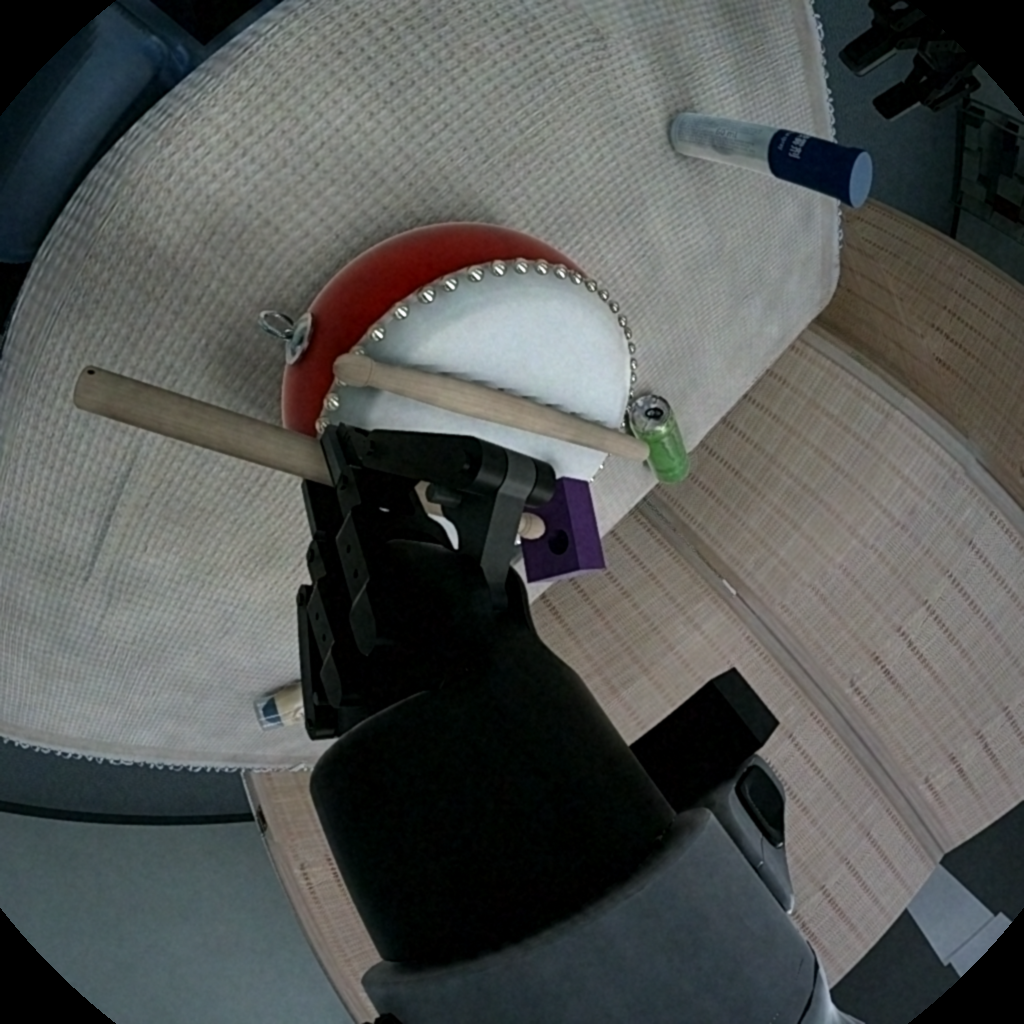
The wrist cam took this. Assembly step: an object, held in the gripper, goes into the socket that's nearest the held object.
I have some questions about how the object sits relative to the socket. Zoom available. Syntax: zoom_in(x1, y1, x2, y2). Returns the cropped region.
zoom_in(490, 490, 590, 590)
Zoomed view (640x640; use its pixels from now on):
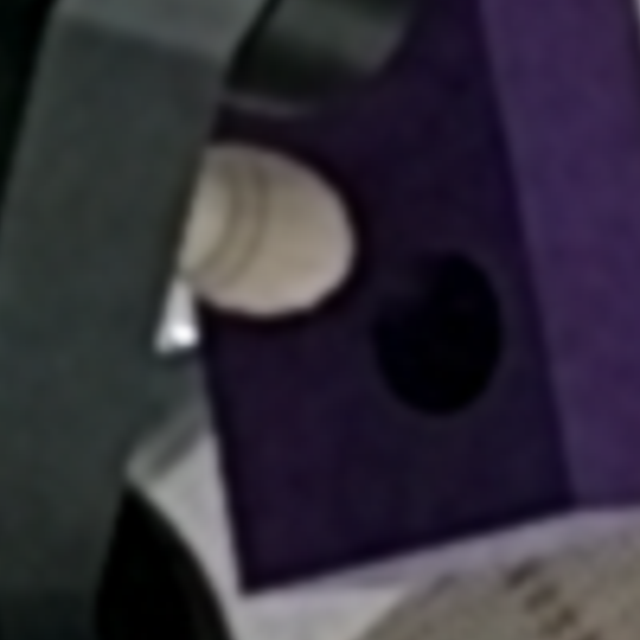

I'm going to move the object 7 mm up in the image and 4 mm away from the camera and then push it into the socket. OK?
Not yet. That move goes the wrong way. Swing the object's rear end 10.6° down in the image and 5.3° towards the camera, pivoting on its leading end. Move the object 7 mm down in the image and 4 mm away from the camera. Then push it straight in.
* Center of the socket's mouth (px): [436, 331]
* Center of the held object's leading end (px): [331, 255]
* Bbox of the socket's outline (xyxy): [373, 248, 501, 414]
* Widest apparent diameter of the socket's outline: 167 px
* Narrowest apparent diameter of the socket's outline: 127 px
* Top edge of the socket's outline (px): [439, 247]
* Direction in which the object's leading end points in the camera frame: [0.76, 0.24, 0.61]
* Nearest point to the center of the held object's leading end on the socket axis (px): [296, 328]
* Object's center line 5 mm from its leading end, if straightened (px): [292, 253]
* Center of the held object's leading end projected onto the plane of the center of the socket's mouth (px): [469, 261]
